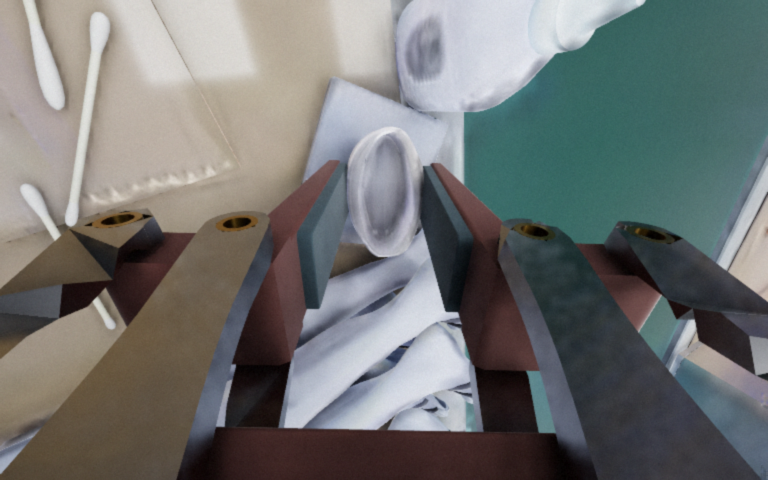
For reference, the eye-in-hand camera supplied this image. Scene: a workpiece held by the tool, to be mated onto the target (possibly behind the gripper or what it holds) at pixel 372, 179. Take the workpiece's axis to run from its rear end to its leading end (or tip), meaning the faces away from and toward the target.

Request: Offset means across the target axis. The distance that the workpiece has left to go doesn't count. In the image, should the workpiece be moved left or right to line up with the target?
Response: Right

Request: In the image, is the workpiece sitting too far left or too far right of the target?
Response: Left

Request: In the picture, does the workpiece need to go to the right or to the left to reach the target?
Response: It needs to go to the right.

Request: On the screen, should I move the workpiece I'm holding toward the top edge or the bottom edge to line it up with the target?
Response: bottom

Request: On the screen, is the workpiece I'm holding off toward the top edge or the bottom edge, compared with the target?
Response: top

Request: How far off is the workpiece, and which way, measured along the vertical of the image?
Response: 1.6 mm toward the top

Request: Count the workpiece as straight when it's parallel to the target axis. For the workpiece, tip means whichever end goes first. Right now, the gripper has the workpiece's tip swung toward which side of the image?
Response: Right
